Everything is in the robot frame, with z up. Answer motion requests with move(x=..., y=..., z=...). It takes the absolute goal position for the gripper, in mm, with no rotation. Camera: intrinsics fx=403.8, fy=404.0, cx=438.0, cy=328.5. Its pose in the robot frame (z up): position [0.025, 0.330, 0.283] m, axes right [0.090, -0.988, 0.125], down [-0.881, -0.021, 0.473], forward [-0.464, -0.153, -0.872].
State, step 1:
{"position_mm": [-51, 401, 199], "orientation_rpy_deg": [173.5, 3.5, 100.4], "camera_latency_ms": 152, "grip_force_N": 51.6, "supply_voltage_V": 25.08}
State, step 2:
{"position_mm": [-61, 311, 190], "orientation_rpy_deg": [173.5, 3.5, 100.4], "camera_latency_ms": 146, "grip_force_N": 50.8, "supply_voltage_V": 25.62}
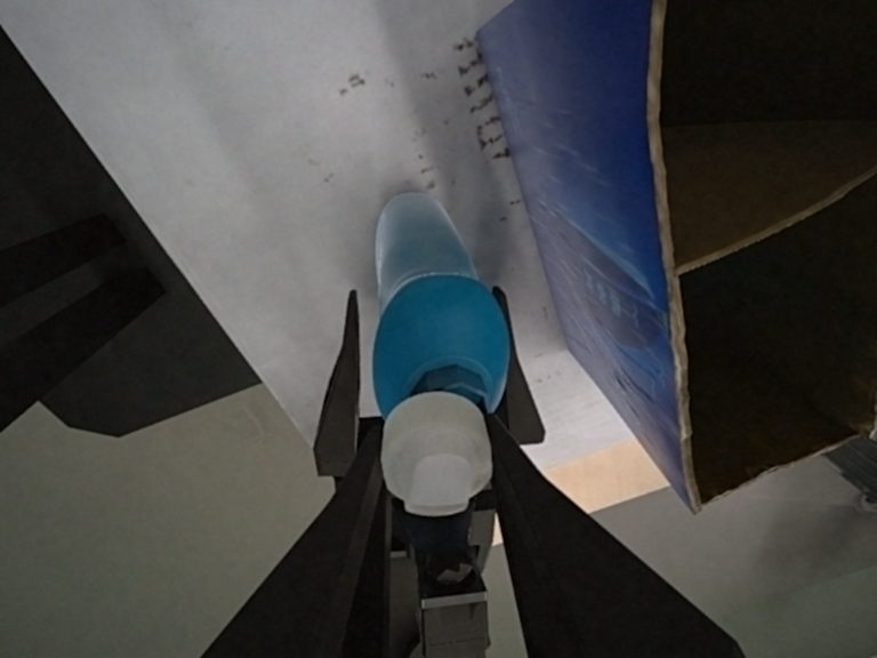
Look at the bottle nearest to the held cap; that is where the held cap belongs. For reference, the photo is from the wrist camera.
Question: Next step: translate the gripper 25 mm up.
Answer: move(x=-61, y=311, z=215)
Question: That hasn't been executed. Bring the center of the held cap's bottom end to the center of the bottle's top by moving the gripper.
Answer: move(x=-58, y=305, z=186)
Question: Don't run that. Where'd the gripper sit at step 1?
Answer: [-51, 401, 199]
